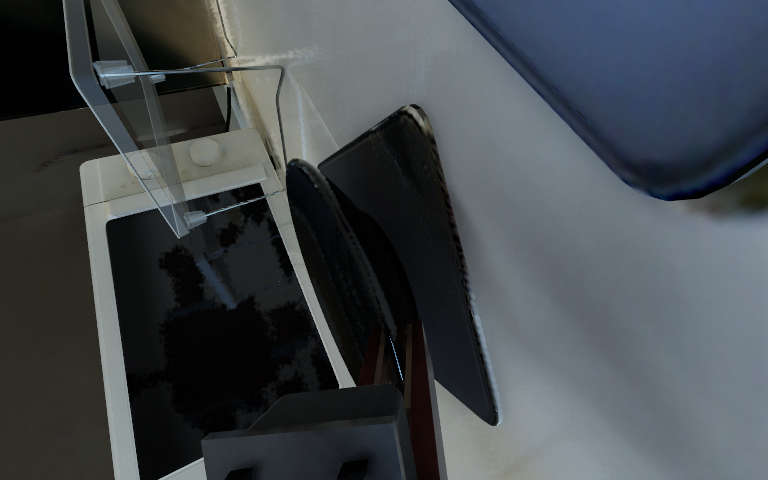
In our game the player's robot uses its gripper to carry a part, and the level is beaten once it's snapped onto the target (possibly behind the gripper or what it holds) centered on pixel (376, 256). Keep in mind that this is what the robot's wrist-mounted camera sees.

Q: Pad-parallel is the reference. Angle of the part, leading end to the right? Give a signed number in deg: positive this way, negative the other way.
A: +59
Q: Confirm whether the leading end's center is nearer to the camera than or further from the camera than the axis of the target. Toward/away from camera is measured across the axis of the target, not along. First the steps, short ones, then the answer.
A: Leading end at (380, 280), target at (376, 256)
Gap along the axis ≈ 12.1 mm
Pushed straight on, it lands at (398, 272)
Its miss has a component of 14.5 px nearer to the camera
Scale that way ≈ 0.52 px/mm
Offset = 14.5 / 0.52 = 27.9 mm
Answer: nearer
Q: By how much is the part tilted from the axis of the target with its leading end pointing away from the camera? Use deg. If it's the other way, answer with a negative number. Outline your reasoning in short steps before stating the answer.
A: If it were straight, the part would be seen about 73° from end-on
It's seen about 73° from end-on
Its back end leans 73 - 73 = 0°
Answer: 0
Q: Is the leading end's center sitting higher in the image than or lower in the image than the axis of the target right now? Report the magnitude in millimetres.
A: lower, 14.3 mm
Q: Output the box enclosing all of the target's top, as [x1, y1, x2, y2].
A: [314, 94, 502, 439]
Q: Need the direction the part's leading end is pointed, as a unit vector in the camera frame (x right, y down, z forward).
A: [0.88, -0.33, 0.34]
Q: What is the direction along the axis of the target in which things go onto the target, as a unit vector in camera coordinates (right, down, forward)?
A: [0.89, -0.31, 0.34]
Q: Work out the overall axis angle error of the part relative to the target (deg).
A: 1 degree
